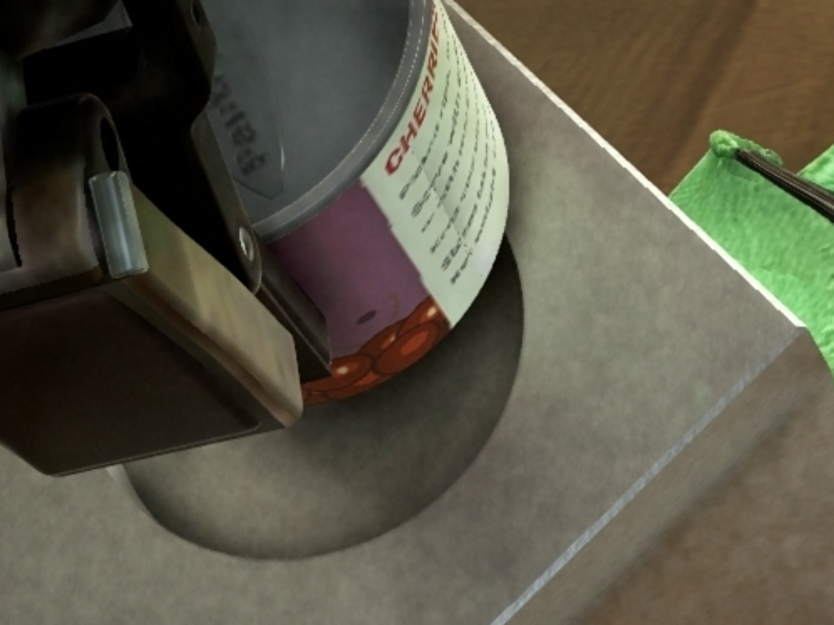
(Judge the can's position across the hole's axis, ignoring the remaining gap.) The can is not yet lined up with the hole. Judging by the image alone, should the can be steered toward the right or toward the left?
Toward the left

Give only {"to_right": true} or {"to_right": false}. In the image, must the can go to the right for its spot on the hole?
{"to_right": false}

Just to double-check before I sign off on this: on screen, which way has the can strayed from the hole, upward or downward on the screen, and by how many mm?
Upward, 18.3 mm

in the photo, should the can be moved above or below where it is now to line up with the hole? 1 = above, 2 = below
2
